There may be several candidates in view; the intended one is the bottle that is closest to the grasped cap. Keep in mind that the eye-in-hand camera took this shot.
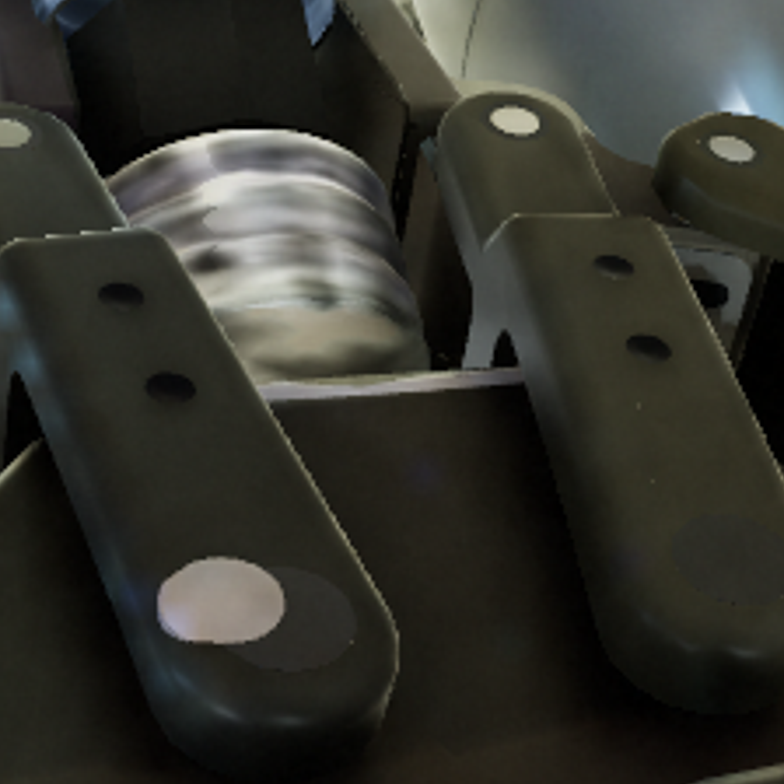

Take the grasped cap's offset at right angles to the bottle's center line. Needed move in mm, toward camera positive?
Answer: -1.7 mm
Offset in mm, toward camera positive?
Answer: 1.7 mm
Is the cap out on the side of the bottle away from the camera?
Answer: No
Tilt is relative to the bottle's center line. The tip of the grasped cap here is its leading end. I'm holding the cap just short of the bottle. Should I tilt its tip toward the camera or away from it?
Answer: Toward the camera.
